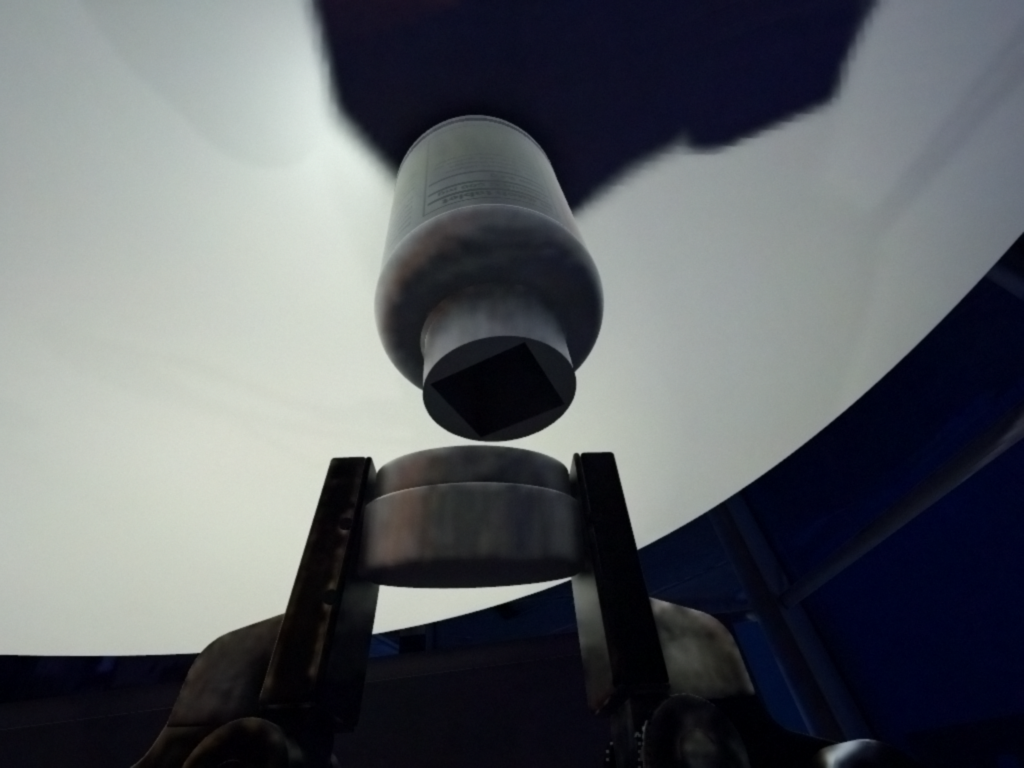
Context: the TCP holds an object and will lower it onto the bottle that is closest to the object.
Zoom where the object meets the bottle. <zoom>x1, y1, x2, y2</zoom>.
<zoom>270, 180, 710, 620</zoom>
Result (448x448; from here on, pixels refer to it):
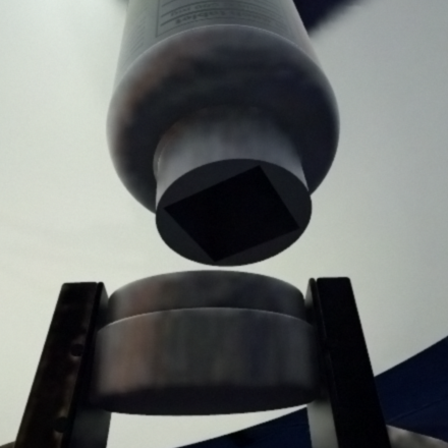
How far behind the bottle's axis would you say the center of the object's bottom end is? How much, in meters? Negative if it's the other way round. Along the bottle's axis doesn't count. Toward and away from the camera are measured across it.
0.0063
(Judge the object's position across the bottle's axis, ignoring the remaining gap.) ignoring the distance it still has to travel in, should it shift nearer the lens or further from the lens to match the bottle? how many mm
nearer the lens, 6.3 mm
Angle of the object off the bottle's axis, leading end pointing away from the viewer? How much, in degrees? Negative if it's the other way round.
-14
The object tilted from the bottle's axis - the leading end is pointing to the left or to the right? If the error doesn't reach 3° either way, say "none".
Right
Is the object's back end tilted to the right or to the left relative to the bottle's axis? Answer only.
Left
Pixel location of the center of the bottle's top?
(234, 219)
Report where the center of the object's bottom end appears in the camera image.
(207, 306)
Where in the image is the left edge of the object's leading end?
(111, 309)
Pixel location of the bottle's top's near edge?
(231, 158)
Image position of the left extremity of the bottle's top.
(155, 226)
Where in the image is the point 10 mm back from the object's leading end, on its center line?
(207, 361)
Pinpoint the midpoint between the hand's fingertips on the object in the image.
(208, 304)
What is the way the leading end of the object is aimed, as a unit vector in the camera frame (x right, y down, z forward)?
[-0.04, -0.87, 0.50]
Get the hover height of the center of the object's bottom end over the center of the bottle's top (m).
0.0160
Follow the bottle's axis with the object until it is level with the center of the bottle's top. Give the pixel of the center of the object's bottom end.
(204, 241)
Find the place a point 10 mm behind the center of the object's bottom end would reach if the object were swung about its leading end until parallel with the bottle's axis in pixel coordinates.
(210, 356)
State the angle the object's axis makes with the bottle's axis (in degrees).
15
